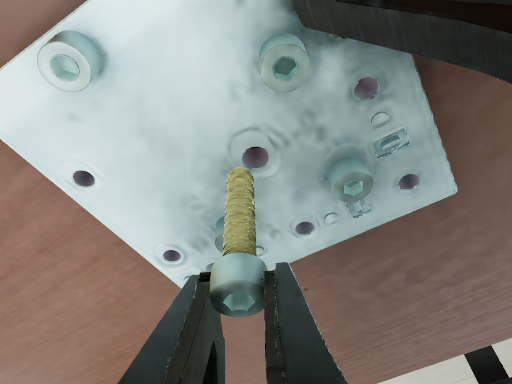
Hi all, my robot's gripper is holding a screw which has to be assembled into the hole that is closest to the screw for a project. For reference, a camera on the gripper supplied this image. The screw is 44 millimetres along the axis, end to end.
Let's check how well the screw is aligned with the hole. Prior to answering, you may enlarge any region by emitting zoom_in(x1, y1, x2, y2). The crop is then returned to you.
zoom_in(160, 120, 310, 270)
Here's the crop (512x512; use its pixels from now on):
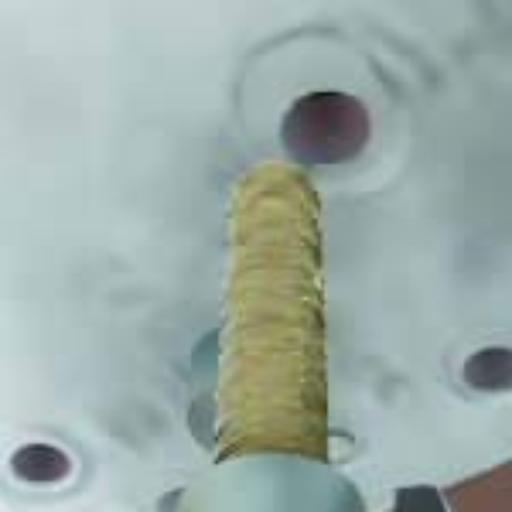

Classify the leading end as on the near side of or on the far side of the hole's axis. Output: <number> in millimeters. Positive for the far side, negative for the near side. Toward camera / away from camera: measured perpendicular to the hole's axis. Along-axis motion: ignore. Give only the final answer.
-0.7

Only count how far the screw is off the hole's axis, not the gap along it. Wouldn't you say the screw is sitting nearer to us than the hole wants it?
Yes

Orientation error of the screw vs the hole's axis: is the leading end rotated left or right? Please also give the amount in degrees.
1° right

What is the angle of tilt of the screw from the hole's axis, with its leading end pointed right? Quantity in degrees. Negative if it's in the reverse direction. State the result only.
1
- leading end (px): (275, 187)
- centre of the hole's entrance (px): (327, 130)
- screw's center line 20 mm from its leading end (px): (274, 348)
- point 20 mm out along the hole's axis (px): (337, 269)
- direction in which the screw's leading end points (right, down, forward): [-0.03, -0.63, 0.78]
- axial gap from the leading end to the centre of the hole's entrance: 9.5 mm
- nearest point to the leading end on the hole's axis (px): (331, 191)
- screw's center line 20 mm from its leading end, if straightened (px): (278, 347)
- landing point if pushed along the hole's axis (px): (274, 125)
